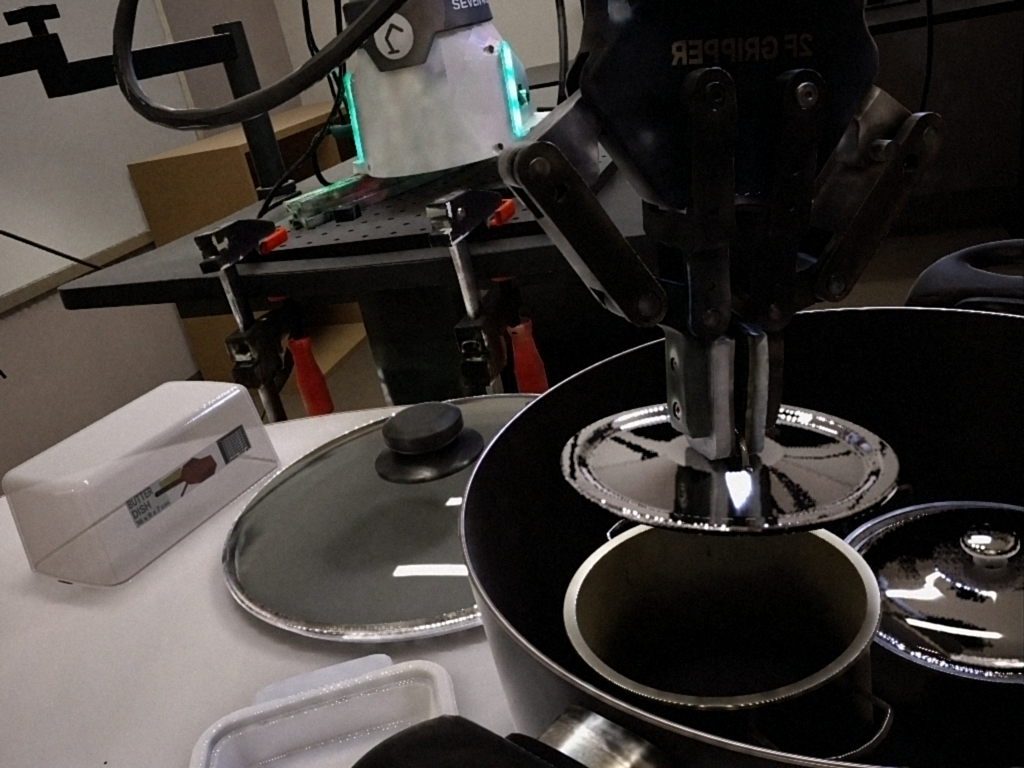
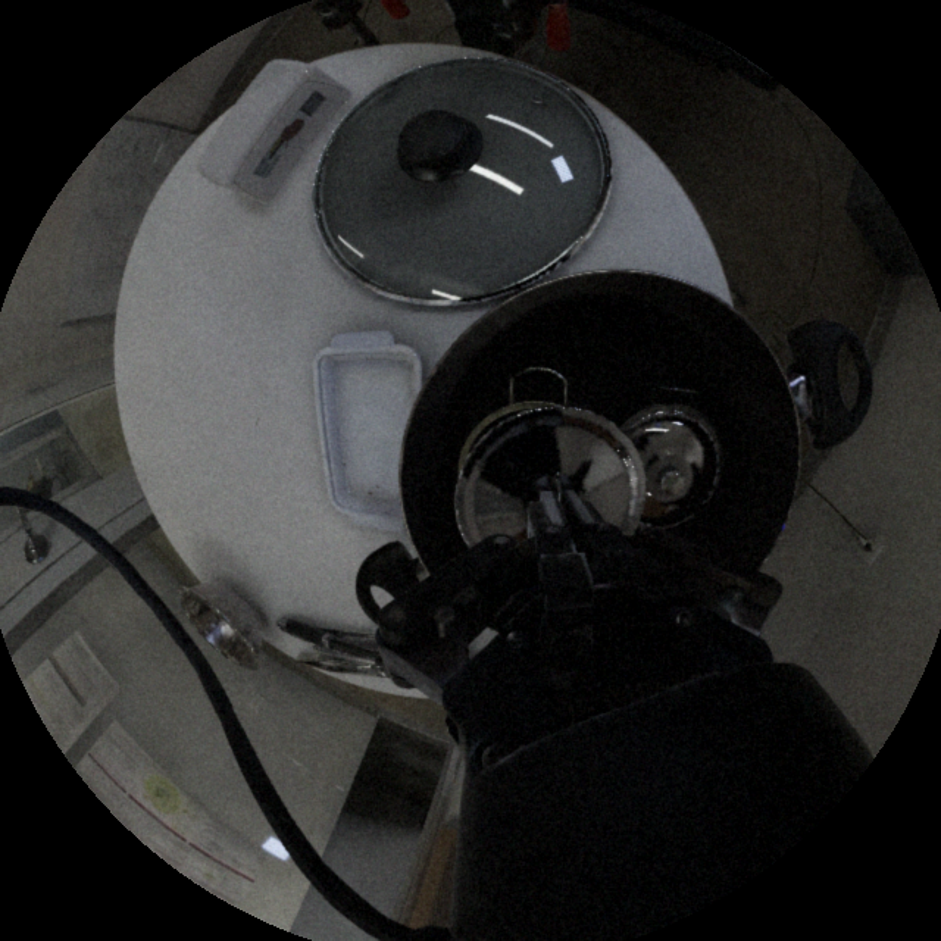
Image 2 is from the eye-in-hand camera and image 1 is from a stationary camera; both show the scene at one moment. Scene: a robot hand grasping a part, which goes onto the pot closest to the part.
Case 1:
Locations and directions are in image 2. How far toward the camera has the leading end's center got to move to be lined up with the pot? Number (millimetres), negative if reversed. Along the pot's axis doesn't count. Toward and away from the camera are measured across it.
-5.4
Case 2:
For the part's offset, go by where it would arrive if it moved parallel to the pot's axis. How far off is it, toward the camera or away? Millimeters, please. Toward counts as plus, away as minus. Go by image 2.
+5.4 mm
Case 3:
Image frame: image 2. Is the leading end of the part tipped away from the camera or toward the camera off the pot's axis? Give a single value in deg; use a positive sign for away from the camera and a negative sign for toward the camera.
3
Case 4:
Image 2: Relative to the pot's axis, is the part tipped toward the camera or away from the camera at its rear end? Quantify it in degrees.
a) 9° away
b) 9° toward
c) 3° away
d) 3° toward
d
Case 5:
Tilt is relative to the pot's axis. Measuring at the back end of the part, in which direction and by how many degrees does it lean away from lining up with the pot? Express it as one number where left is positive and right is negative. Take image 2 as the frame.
-9°
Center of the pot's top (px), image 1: (714,592)
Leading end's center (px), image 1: (723,461)
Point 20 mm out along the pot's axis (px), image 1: (708,539)
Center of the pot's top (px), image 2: (534,479)
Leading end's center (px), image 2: (553,503)
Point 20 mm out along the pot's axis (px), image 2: (533,493)
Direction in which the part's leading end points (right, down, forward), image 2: [0.05, -0.34, 0.94]
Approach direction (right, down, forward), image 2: [0.19, -0.40, 0.90]
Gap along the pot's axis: 41.3 mm
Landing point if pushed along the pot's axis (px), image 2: (552,471)
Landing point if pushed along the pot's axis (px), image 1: (735,572)
